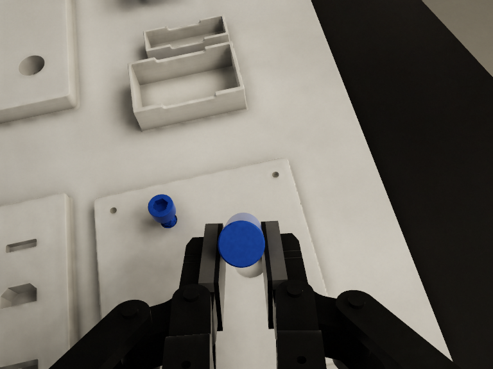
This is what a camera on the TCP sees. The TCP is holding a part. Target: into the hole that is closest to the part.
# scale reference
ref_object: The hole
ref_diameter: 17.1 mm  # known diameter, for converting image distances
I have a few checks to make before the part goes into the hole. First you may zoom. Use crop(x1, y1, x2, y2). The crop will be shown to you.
crop(120, 90, 340, 310)
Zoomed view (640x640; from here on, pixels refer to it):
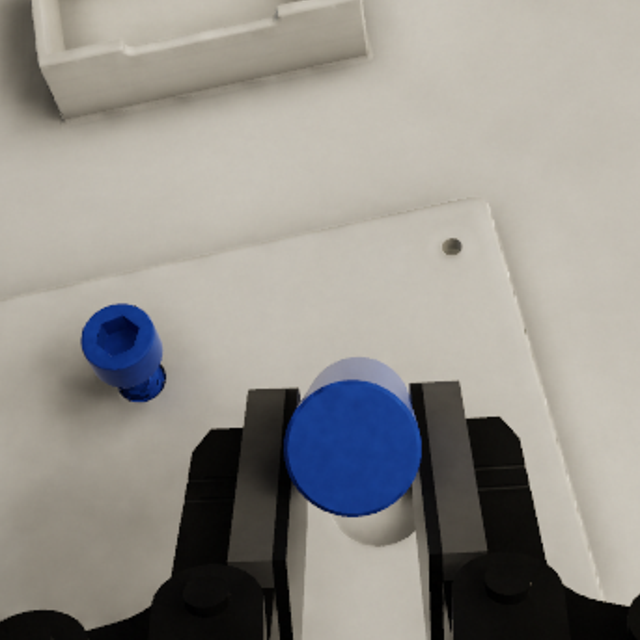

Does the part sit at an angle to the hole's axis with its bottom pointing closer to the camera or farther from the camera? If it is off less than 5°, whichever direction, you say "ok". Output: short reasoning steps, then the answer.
Bottom at [358, 409]
30 mm back along its center line: [354, 431]
If it were straight, that would be at [339, 322]
The difference has a component of 98.1 px closer to the camera
At about 6.92 px/mm, that's 98.1 / 6.92 = 14.2 mm
Its tail end leans asin(14.2 / 30) = 28° that way, so its bottom points farther from the camera
=> farther

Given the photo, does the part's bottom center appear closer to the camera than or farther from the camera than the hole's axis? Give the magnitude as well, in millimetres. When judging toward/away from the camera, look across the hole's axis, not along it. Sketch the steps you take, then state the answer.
Bottom at [358, 409], hole at [378, 497]
Gap along the axis ≈ 35.9 mm
Pushed straight in, it lands at [375, 489]
Its miss has a component of 8.5 px farther from the camera
Scale that way ≈ 5.48 px/mm
Offset = 8.5 / 5.48 = 1.6 mm
=> farther, 1.6 mm

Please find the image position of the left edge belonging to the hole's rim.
[329, 507]

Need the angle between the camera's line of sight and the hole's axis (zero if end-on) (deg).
20°

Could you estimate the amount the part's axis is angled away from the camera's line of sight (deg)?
5°

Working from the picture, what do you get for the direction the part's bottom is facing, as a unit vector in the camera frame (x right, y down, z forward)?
[0.01, 0.00, 1.00]

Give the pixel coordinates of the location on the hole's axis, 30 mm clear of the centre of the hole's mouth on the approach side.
[365, 433]
